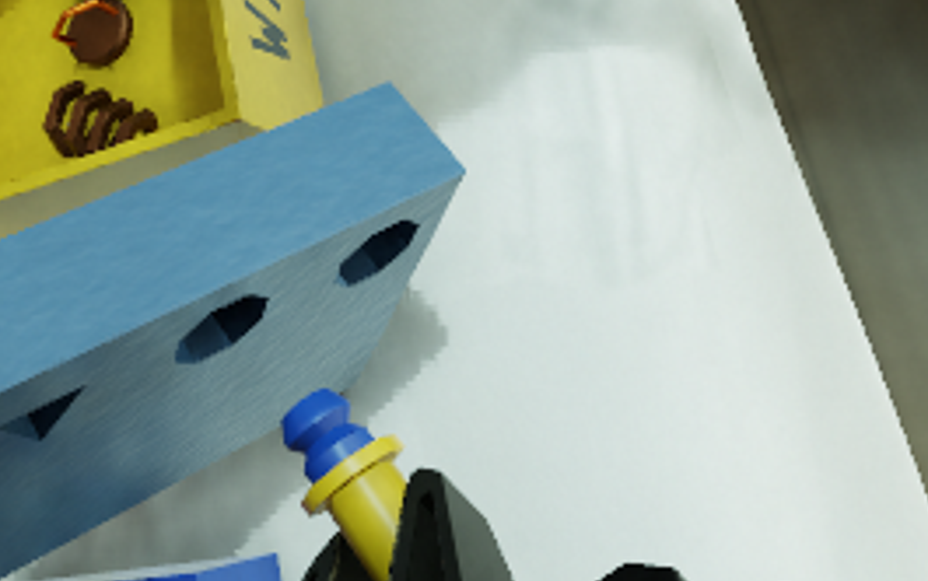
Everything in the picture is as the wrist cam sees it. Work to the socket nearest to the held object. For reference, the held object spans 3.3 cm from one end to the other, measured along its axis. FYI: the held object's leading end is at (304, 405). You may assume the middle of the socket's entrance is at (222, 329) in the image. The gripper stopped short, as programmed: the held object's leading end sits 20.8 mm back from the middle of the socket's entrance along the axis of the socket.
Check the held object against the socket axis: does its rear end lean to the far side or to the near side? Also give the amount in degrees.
3° to the far side

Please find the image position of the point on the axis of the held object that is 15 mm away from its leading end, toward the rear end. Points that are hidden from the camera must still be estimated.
(354, 477)

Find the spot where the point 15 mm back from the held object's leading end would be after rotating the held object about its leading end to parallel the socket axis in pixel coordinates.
(353, 477)

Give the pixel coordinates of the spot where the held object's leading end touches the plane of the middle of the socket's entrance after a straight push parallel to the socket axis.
(242, 313)

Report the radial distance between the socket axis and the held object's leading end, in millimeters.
5
